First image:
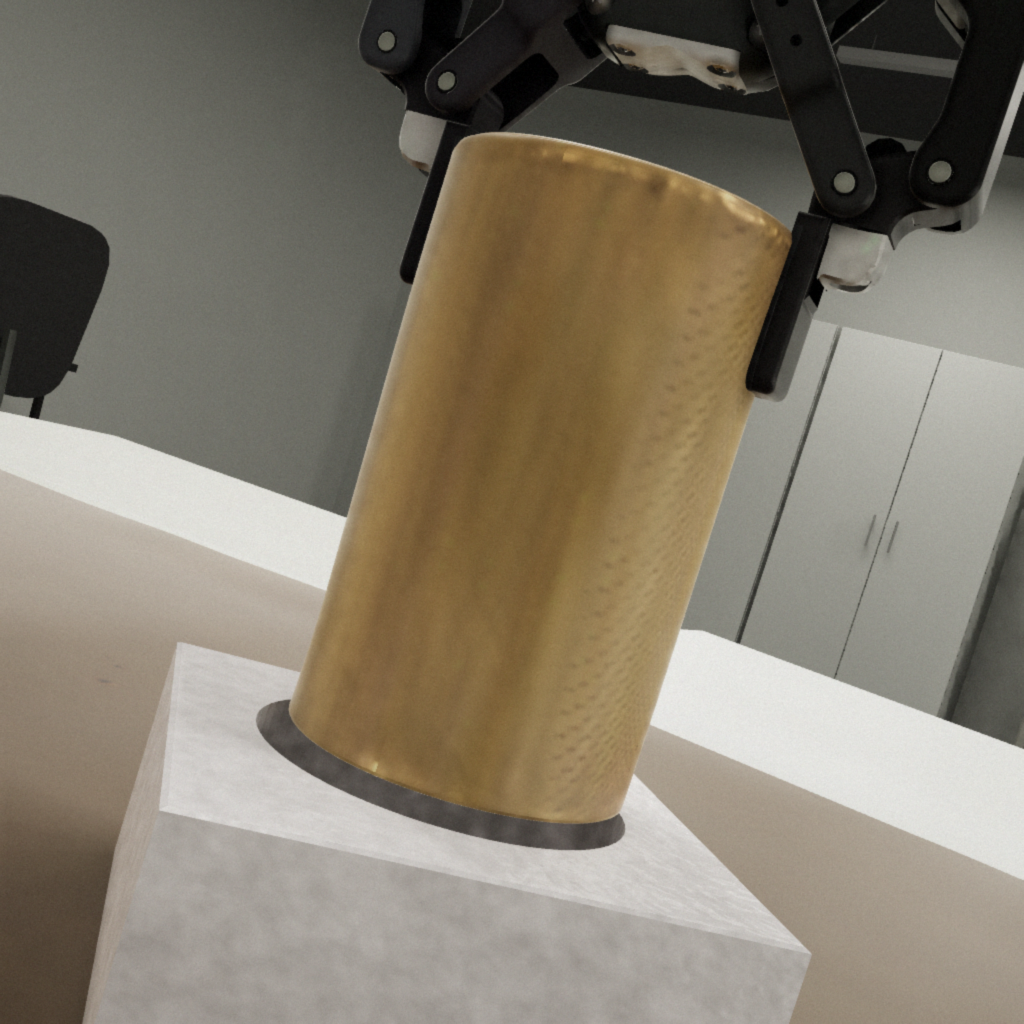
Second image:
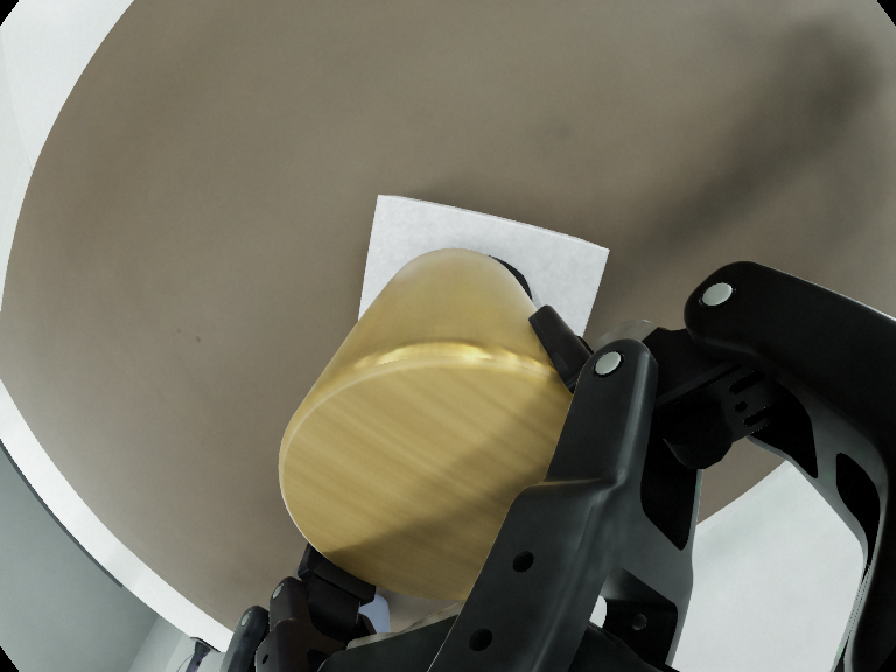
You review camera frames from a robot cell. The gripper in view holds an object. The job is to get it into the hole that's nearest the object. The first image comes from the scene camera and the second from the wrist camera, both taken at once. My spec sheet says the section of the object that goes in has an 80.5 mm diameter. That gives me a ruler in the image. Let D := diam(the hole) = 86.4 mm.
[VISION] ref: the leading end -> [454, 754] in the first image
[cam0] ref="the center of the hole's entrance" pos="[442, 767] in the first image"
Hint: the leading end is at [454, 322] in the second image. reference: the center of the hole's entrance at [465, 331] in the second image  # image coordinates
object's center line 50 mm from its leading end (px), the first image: [519, 547]
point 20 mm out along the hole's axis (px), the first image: [469, 682]
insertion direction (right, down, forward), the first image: [-0.30, 0.95, 0.05]
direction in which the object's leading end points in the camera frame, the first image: [-0.30, 0.95, 0.07]
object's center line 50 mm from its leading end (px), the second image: [453, 362]
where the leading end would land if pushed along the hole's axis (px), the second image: [454, 321]
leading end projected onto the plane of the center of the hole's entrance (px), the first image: [452, 761]
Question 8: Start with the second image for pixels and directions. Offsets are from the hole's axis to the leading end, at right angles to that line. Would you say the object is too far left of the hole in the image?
Yes
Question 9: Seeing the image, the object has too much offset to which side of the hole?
The left
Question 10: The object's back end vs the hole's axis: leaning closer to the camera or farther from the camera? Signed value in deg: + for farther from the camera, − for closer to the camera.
0
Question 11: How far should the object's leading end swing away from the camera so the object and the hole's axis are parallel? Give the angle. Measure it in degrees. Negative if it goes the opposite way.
0
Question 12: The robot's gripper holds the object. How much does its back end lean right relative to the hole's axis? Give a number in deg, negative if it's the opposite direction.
1
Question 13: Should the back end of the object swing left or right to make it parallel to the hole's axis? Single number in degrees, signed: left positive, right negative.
1
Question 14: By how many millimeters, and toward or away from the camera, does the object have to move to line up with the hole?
5.3 mm away from the camera.
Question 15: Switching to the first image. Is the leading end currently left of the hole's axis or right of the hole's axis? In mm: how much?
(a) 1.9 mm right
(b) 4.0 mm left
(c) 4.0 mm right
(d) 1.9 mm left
a
